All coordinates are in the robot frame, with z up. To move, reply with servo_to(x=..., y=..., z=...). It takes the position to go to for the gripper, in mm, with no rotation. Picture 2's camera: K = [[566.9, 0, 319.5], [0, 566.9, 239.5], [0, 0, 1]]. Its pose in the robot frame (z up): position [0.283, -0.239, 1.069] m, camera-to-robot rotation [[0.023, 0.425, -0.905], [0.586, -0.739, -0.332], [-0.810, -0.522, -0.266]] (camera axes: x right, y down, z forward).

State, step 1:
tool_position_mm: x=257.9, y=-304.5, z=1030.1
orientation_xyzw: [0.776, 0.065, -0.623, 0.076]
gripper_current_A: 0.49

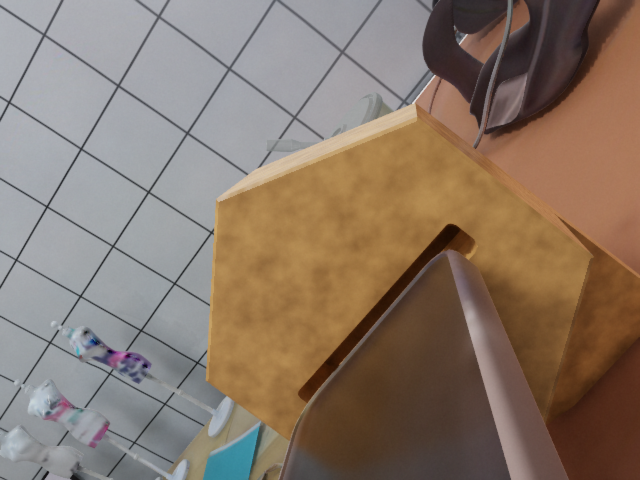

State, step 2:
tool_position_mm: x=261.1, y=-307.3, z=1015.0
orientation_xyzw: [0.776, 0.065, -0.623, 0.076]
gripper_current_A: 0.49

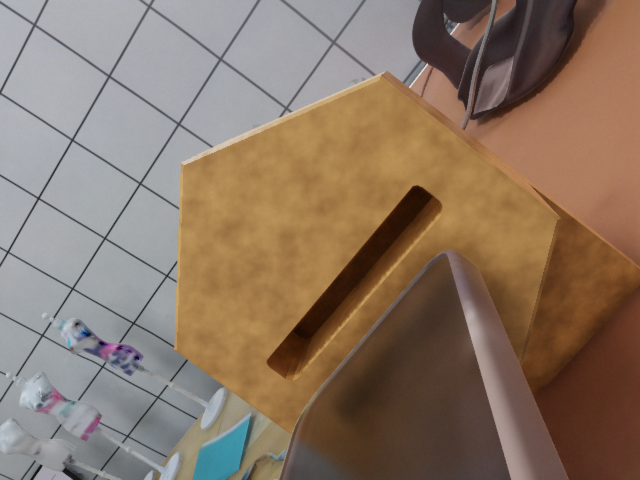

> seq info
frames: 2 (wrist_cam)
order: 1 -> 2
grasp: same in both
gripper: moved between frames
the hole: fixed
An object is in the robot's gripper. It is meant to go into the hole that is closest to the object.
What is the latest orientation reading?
[0.776, 0.065, -0.623, 0.076]
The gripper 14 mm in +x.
servo_to(x=275.1, y=-307.3, z=1015.0)
